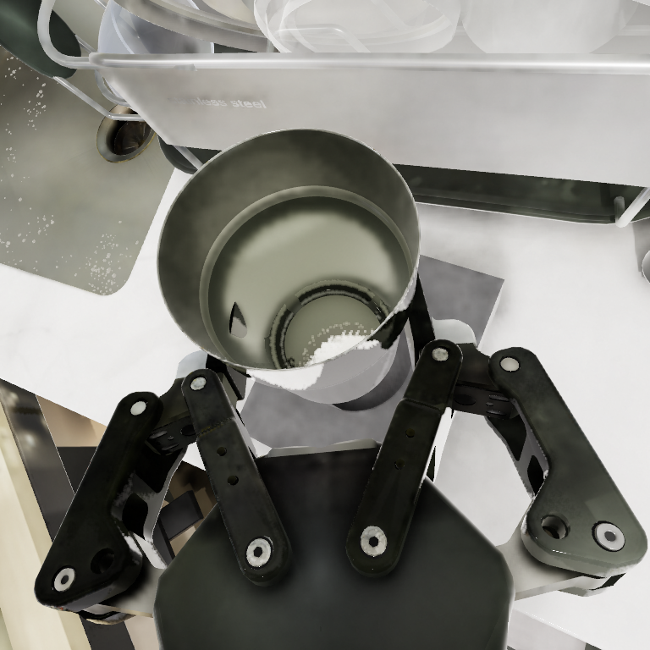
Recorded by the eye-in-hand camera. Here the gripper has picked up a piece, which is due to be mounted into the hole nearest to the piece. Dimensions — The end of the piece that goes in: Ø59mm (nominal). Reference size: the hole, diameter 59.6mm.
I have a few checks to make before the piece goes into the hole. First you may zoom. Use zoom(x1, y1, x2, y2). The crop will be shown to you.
zoom(130, 140, 510, 520)
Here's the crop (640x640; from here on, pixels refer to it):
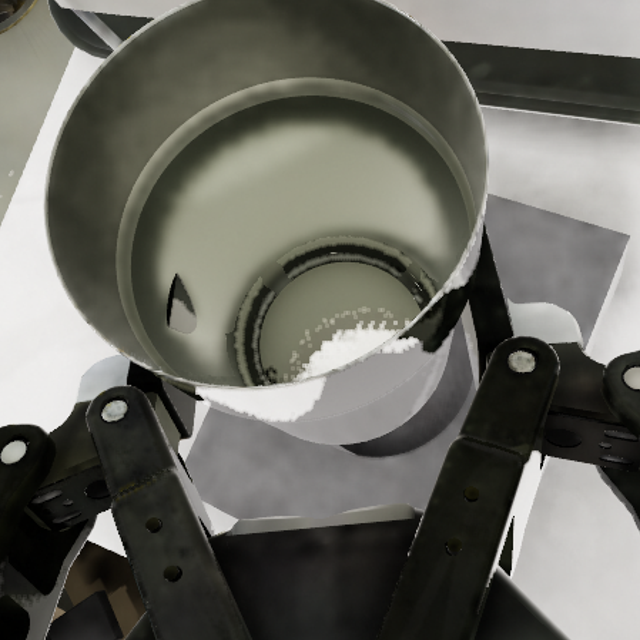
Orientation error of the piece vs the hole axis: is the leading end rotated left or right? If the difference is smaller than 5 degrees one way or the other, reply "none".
left
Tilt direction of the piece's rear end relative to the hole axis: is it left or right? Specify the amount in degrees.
right, 8 degrees
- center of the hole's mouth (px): (376, 358)
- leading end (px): (342, 340)
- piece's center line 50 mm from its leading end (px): (310, 276)
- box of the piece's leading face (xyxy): [247, 249, 441, 439]
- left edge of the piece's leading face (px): (247, 343)
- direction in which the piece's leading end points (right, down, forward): [0.15, 0.30, 0.94]
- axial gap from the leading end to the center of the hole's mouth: 29.8 mm
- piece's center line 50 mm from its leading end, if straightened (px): (277, 291)
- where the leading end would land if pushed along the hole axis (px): (368, 361)
